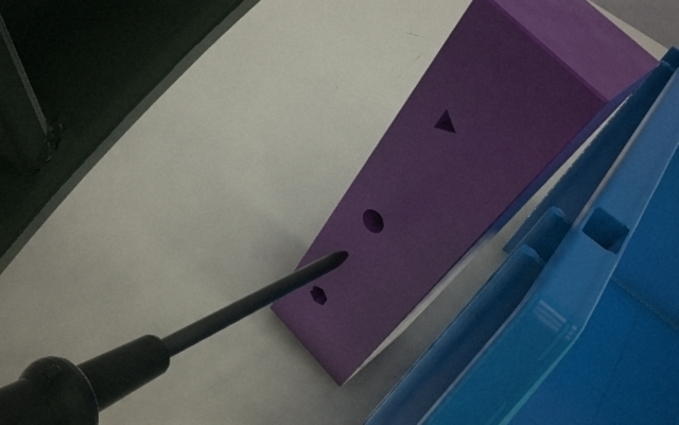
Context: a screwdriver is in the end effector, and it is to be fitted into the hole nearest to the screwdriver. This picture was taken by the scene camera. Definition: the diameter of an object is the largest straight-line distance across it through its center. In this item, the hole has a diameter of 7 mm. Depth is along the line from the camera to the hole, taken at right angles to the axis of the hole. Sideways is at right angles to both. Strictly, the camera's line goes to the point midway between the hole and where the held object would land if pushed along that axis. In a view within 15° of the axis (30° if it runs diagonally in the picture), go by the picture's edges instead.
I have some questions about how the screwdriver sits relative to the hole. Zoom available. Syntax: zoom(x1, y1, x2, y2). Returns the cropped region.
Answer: zoom(260, 200, 410, 350)
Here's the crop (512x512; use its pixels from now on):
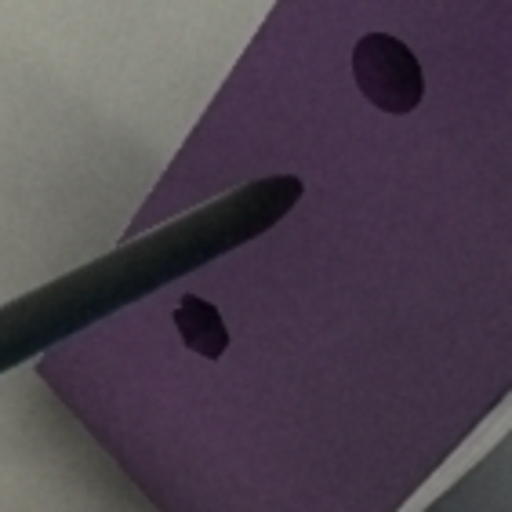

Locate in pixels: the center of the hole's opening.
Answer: (387, 73)

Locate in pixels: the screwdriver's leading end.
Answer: (296, 185)

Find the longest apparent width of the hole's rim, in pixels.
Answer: 89

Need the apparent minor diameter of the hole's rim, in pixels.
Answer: 64

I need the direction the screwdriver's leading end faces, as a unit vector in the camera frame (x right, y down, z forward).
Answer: [0.57, -0.25, 0.78]

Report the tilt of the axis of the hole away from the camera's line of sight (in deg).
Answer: 43

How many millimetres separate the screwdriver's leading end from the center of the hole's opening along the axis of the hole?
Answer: 9.4 mm

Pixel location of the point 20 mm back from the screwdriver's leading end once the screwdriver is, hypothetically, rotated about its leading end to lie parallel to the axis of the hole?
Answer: (127, 298)

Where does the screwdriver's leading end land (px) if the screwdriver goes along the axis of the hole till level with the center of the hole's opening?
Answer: (367, 137)

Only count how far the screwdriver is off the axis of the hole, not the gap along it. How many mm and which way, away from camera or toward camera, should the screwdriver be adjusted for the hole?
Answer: 5.7 mm toward the camera.

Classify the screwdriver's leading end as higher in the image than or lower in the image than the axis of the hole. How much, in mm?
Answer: 3.4 mm lower

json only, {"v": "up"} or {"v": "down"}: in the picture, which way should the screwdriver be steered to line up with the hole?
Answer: {"v": "up"}

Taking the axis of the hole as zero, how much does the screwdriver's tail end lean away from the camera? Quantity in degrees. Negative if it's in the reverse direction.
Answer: -7

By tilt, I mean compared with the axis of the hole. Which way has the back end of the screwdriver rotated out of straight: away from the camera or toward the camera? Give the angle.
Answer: Toward the camera, 7°

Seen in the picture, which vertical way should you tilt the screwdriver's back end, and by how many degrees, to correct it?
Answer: Down, 4°

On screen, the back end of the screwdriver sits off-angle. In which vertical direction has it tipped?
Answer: Up
